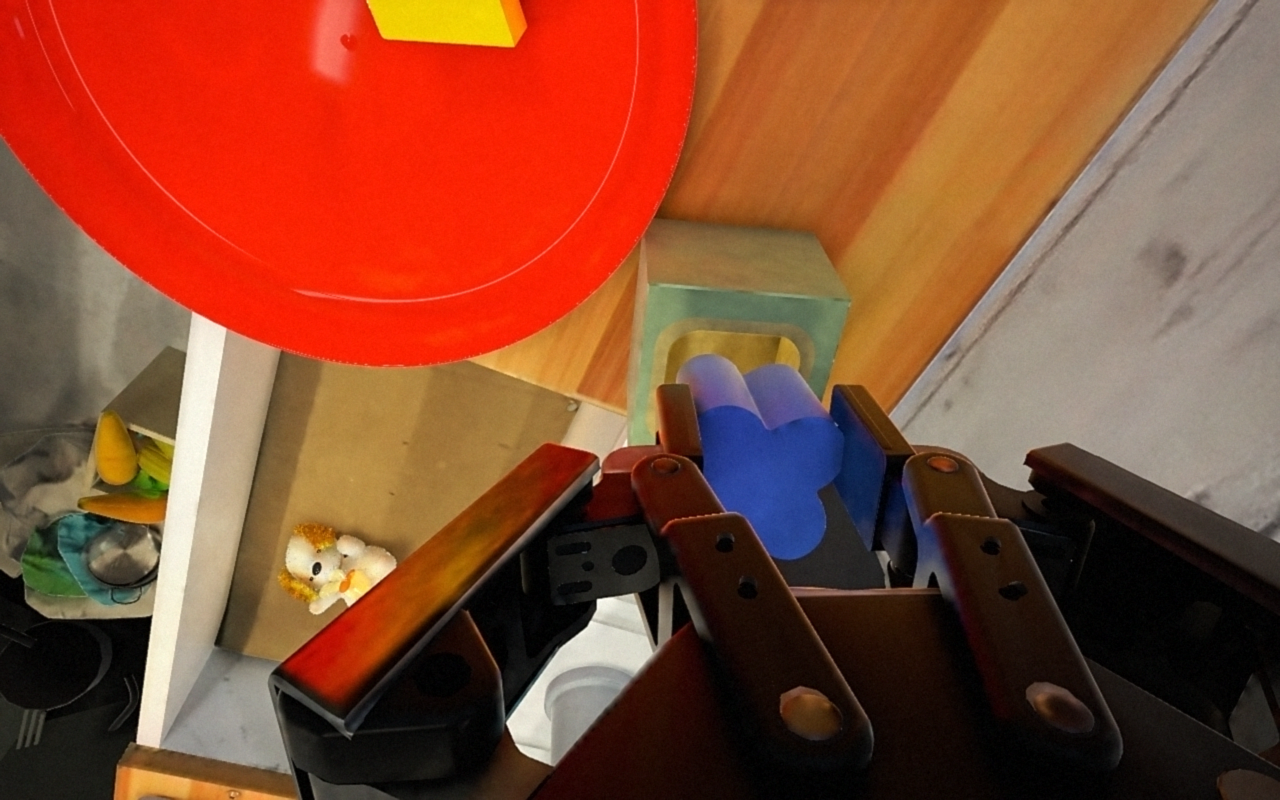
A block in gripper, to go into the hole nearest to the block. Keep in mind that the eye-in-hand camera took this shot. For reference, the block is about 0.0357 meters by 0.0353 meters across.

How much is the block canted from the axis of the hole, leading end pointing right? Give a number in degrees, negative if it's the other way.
-3
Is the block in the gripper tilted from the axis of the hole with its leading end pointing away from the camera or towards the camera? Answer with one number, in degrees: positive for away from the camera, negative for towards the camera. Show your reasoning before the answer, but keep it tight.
If it were straight, the block would be seen about 37° from end-on
It's seen about 23° from end-on
Its back end leans 37 - 23 = 14° towards the camera, so its leading end points away from the camera
Final answer: 14
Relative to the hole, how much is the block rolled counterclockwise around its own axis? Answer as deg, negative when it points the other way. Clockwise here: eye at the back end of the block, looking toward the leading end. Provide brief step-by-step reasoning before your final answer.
Across its leading end, its midline runs from (669, 411) to (796, 429)
Matched to the hole, that would run from (669, 415) to (797, 425)
So it's rolled about 4° clockwise
Final answer: -4
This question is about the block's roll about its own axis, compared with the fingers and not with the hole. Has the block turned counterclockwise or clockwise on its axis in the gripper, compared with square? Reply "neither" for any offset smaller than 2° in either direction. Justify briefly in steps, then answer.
Across its leading end, its midline runs from (669, 411) to (796, 429)
Square in the fingers, that would run from (668, 420) to (798, 420)
So it's rolled about 9° clockwise
Final answer: clockwise
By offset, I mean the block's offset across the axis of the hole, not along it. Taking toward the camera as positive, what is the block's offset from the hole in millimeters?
-2.3 mm
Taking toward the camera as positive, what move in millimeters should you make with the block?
2.3 mm
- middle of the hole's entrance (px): (728, 390)
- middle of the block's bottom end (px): (733, 420)
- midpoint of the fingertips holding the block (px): (756, 418)
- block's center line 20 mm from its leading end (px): (745, 450)
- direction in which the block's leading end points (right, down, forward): [-0.02, -0.34, 0.94]
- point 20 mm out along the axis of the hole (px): (737, 432)
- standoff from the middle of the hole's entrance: 11.6 mm
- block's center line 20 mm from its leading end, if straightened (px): (743, 467)
